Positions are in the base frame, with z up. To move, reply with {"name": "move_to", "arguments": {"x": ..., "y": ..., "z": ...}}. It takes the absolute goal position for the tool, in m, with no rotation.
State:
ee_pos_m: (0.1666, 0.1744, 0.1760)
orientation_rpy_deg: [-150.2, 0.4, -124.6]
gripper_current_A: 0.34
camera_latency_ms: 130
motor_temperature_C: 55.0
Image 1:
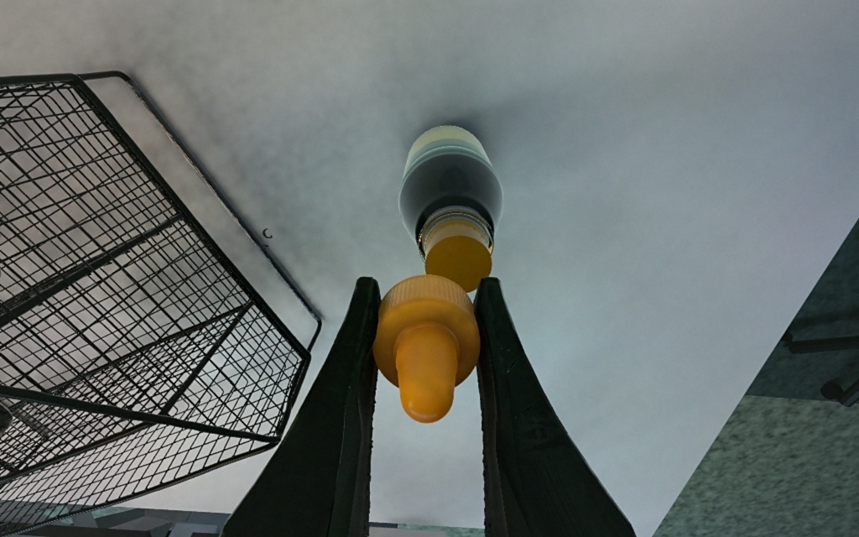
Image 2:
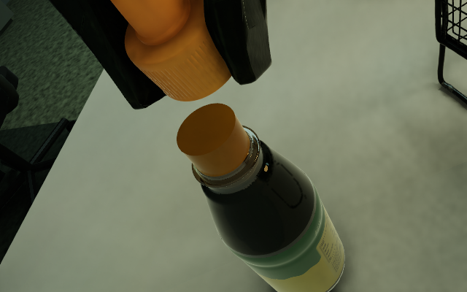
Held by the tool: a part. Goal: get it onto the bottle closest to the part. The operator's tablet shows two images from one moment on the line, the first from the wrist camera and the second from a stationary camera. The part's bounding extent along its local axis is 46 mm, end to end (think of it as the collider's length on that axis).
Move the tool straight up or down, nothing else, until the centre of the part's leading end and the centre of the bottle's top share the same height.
{"name": "move_to", "arguments": {"x": 0.1666, "y": 0.1744, "z": 0.1475}}
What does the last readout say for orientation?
[-150.2, 0.4, -124.6]
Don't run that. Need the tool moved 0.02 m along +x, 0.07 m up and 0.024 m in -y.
{"name": "move_to", "arguments": {"x": 0.1866, "y": 0.1504, "z": 0.2460}}
